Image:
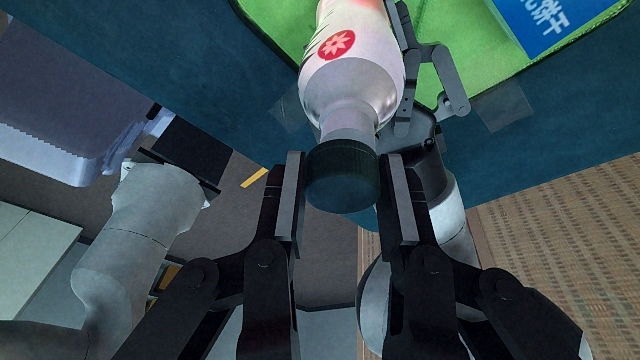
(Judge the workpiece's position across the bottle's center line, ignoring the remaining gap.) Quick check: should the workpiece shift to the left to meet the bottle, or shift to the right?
It should shift to the right.
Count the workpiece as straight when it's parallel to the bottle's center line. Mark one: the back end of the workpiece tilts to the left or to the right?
right
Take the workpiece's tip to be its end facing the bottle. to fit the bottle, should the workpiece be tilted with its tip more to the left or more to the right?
right
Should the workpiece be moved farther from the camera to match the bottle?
Yes
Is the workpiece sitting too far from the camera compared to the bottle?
No
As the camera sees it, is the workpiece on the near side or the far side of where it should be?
the near side
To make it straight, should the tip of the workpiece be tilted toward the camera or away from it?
The tip should be tilted 3° away from the camera.
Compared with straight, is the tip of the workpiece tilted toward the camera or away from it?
The tip is tilted 3° toward the camera.
